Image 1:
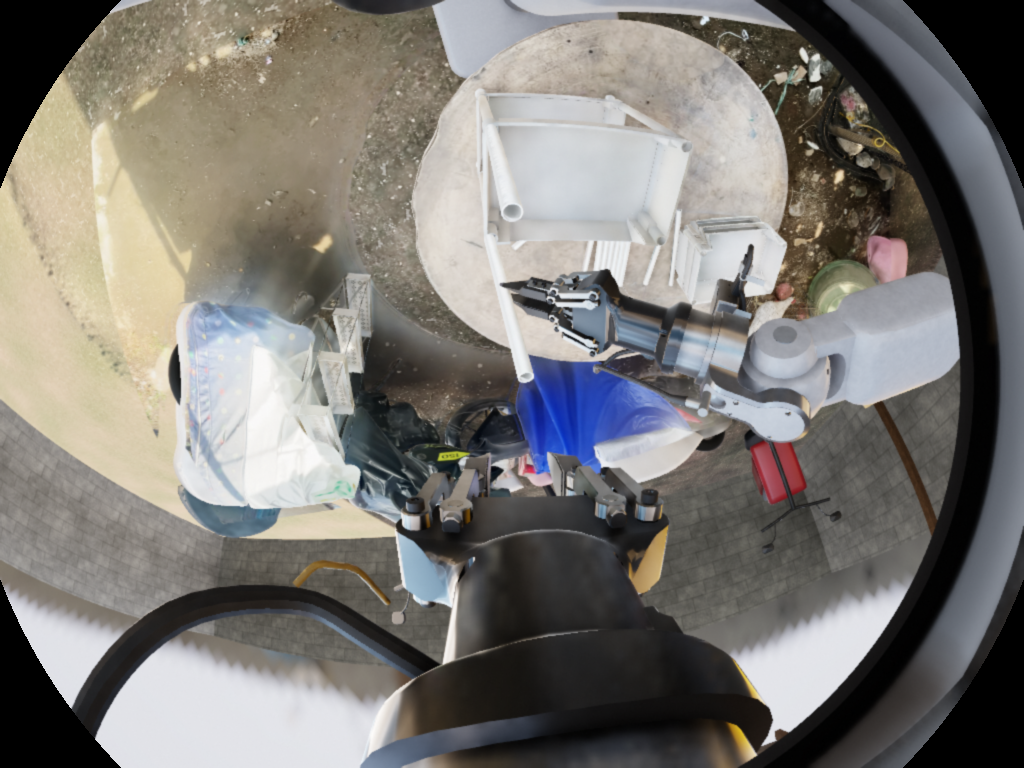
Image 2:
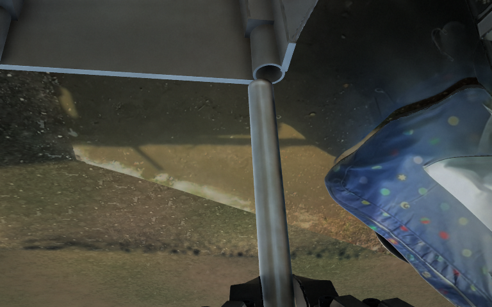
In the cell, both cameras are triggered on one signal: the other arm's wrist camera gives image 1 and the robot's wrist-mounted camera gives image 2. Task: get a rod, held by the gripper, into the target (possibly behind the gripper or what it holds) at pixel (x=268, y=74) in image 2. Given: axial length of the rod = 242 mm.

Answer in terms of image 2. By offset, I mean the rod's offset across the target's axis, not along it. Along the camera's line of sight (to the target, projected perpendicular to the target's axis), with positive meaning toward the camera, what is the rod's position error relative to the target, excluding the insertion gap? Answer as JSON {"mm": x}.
{"mm": -2.3}
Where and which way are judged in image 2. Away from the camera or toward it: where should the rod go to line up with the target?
Toward it
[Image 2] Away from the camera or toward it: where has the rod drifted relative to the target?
Away from it
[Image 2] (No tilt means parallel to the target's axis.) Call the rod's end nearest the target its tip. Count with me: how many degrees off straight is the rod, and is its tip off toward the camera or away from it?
4 degrees, away from the camera.
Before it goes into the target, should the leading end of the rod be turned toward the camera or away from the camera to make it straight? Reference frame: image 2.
toward
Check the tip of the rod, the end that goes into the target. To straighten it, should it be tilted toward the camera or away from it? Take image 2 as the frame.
Toward the camera
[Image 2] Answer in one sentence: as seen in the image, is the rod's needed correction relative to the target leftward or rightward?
Its needed correction is rightward.
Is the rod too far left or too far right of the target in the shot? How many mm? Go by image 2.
Left, 5.3 mm
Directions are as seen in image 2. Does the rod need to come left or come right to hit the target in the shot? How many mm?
Right, 5.3 mm
